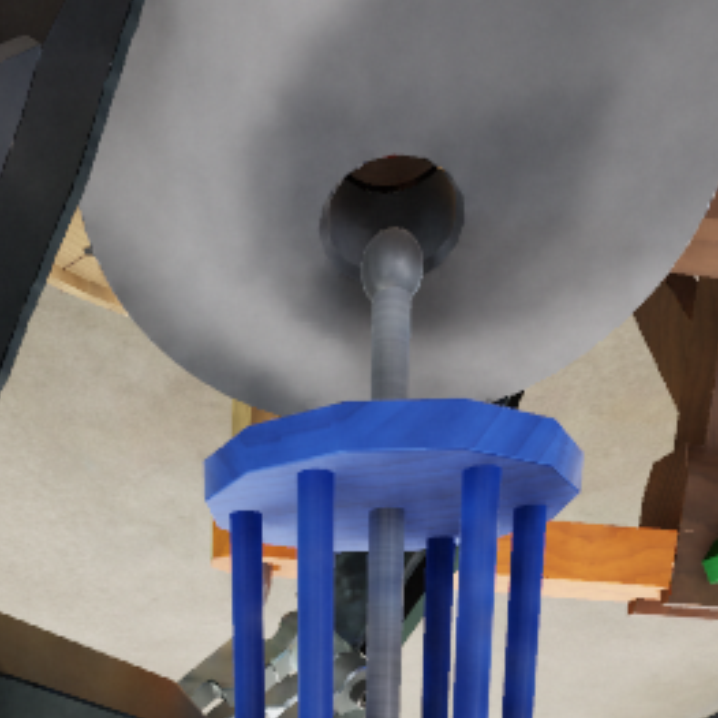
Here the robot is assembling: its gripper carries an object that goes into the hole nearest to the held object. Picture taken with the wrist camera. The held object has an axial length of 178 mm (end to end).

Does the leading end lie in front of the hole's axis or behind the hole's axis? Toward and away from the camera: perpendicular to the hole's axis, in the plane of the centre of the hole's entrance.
in front

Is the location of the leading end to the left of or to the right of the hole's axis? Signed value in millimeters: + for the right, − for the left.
0.2

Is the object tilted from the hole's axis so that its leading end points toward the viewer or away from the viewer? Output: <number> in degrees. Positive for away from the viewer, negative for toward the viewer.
-15.3

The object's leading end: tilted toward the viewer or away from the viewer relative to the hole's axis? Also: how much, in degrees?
15.3° toward

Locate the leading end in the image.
(392, 231)

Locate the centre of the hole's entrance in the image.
(391, 225)

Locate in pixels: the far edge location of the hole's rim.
(391, 281)

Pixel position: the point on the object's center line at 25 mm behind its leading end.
(388, 454)

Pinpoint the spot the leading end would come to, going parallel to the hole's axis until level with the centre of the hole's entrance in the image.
(392, 211)
